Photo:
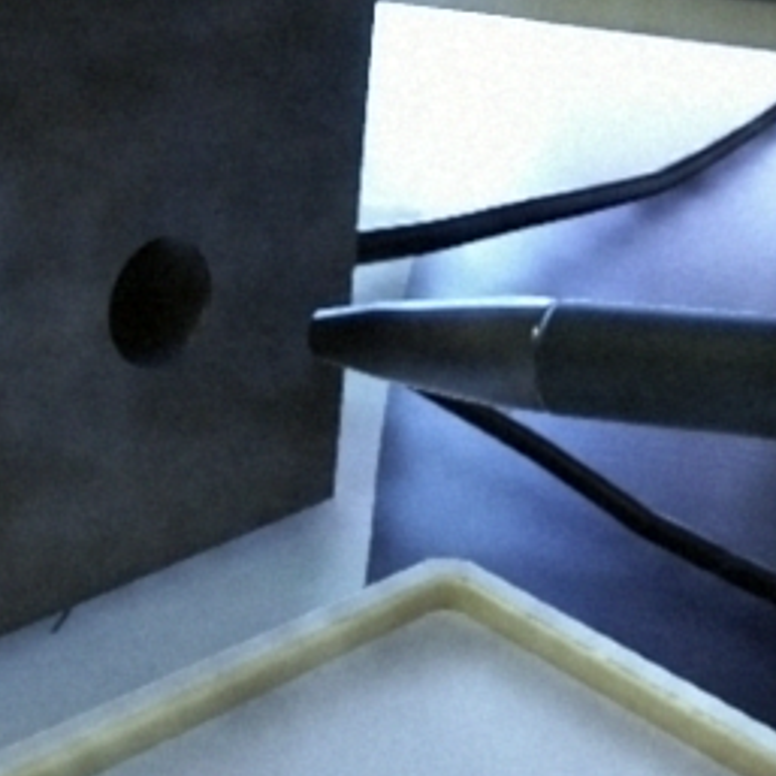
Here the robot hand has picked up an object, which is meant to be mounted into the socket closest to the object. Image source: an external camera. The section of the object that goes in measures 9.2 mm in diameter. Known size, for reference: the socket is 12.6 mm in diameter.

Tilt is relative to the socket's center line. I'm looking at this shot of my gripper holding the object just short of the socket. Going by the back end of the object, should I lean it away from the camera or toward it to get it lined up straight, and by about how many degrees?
Toward the camera, 5.5°

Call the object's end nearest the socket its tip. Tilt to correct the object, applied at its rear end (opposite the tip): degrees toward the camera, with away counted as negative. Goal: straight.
5.5°

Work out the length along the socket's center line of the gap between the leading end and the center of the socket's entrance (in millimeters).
19 mm

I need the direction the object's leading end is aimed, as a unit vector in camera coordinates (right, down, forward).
[-0.90, -0.14, 0.41]

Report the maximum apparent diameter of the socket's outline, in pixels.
137 px

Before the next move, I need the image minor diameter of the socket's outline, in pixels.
98 px

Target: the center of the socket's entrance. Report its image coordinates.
(161, 303)

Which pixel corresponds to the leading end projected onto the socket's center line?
(314, 364)

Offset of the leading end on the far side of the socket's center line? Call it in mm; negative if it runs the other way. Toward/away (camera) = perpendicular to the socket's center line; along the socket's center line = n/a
-1

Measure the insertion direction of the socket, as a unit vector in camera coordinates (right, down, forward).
[-0.79, -0.35, 0.49]

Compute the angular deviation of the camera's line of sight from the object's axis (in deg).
58.8 deg

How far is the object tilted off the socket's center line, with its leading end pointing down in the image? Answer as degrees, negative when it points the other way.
13.5

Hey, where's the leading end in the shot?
(320, 335)

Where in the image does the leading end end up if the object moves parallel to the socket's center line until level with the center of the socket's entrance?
(166, 275)

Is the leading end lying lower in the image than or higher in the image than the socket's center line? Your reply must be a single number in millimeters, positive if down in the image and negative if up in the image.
-3

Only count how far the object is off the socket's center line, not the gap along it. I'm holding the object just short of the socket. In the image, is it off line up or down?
up

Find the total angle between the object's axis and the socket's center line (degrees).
14.6 deg
